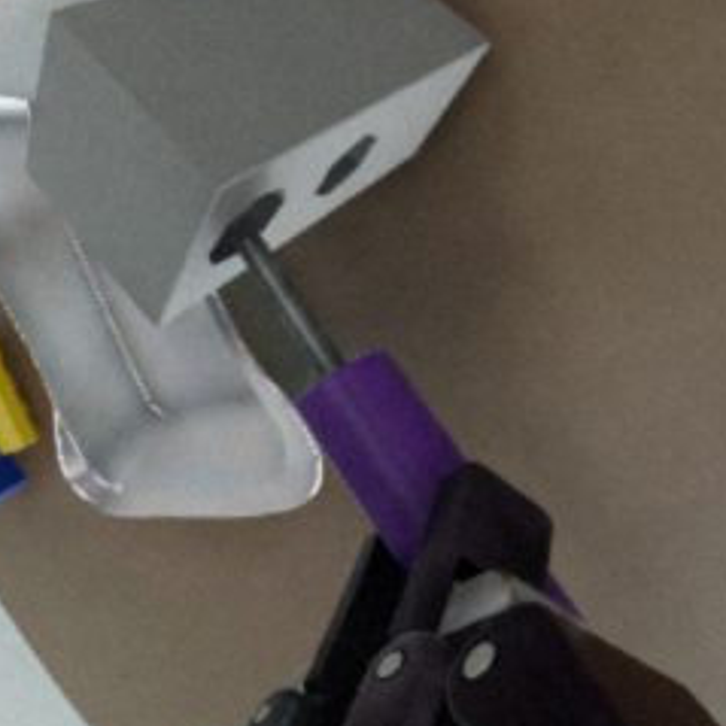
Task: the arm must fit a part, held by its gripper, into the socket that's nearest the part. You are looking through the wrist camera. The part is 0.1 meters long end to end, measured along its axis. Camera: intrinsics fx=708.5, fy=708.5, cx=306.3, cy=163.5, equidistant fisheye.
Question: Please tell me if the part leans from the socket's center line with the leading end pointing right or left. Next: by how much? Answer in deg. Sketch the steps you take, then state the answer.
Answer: Leading end at (247, 240)
50 mm back along its center line: (382, 441)
If it were straight, that would be at (419, 412)
The difference has a component of 44.3 px left
At about 5.21 px/mm, that's 44.3 / 5.21 = 8.5 mm
Its tail end leans asin(8.5 / 50) = 10° that way, so its leading end points right
So: right, 10°
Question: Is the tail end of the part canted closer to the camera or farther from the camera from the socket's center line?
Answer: closer
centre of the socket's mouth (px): (247, 227)
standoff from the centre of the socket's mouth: 4.1 mm
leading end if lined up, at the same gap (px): (260, 240)
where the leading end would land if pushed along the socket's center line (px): (234, 226)
